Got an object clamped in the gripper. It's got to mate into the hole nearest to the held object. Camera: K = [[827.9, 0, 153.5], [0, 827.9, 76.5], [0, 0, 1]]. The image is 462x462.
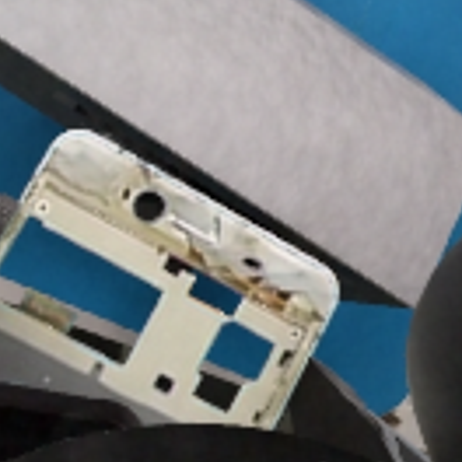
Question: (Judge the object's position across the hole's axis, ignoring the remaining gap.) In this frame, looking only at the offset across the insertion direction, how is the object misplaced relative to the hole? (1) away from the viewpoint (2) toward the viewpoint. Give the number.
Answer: 2
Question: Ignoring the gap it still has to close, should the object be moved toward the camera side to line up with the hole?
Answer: No
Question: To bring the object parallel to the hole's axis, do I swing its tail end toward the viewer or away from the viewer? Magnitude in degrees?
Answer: Toward, 9 degrees
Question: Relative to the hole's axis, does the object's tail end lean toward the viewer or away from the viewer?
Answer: Away
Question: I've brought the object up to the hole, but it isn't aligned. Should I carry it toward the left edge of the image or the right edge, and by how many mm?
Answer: The left edge, 2 mm
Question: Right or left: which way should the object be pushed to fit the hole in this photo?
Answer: It should be pushed to the left.
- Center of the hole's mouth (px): [205, 190]
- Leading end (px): [209, 199]
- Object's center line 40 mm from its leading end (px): [122, 360]
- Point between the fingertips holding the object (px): [148, 310]
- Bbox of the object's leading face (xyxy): [79, 124, 339, 273]
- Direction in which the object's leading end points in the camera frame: [0.49, -0.86, 0.16]
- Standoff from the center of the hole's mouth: 5 mm
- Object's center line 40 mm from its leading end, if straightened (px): [120, 360]
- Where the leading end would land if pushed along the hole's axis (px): [219, 181]
